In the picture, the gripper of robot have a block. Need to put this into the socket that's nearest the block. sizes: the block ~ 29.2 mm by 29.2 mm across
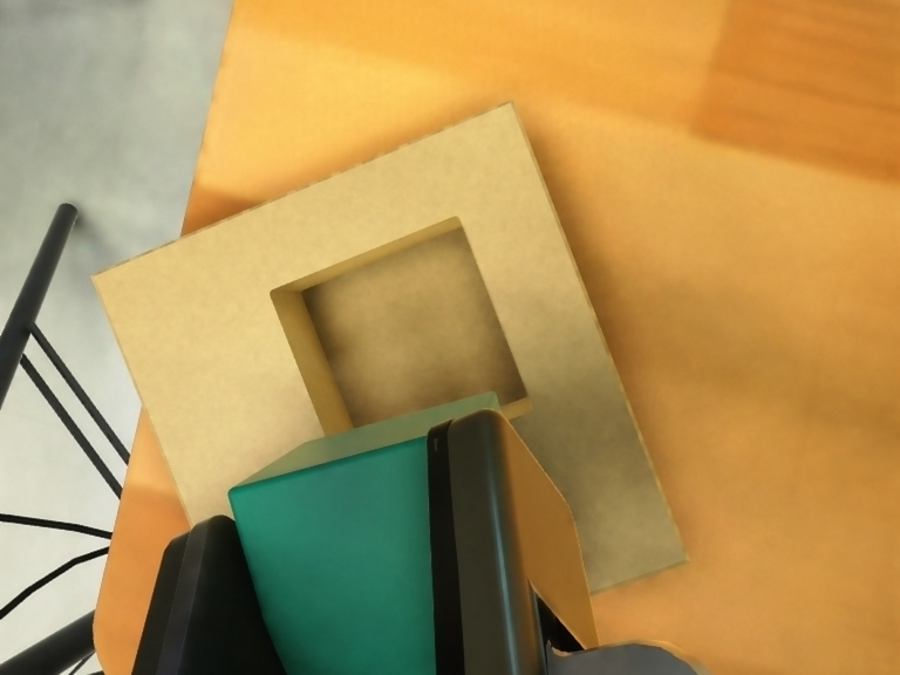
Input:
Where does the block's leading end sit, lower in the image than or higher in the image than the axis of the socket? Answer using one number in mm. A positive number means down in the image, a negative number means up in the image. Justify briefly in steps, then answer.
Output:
Leading end at (425, 514), socket at (399, 350)
Gap along the axis ≈ 8.5 mm
Pushed straight in, it lands at (431, 498)
Its miss has a component of 147.7 px down in the image
Scale that way ≈ 6.45 px/mm
Offset = 147.7 / 6.45 = 22.9 mm
Final answer: 22.9

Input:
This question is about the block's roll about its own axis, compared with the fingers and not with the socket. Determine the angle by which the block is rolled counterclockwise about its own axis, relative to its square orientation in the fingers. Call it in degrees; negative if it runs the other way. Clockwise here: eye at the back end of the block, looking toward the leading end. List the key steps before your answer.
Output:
Across its leading end, its midline runs from (329, 538) to (523, 488)
Square in the fingers, that would run from (334, 552) to (518, 474)
So it's rolled about 9° clockwise
Final answer: -9

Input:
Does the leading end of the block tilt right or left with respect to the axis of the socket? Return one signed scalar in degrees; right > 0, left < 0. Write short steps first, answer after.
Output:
Leading end at (425, 514)
20 mm back along its center line: (403, 559)
If it were straight, that would be at (404, 562)
The difference has a component of 1.2 px left
At about 8.39 px/mm, that's 1.2 / 8.39 = 0.1 mm
Its back end leans asin(0.1 / 20) = 0° that way
Final answer: 0

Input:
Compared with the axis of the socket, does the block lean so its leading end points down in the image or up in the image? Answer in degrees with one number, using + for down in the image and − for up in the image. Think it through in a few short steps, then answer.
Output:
Leading end at (425, 514)
20 mm back along its center line: (403, 559)
If it were straight, that would be at (404, 562)
The difference has a component of 2.5 px up in the image
At about 8.31 px/mm, that's 2.5 / 8.31 = 0.3 mm
Its back end leans asin(0.3 / 20) = 1° that way, so its leading end points down in the image
Final answer: 1

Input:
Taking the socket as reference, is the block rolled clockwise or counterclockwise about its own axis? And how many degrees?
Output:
5° clockwise

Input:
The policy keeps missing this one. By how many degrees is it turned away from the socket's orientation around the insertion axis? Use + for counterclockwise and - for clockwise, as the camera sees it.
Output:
-5°
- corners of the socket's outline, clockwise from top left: (268, 291), (458, 214), (534, 410), (342, 481)
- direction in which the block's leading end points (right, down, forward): [0.10, -0.04, 0.99]
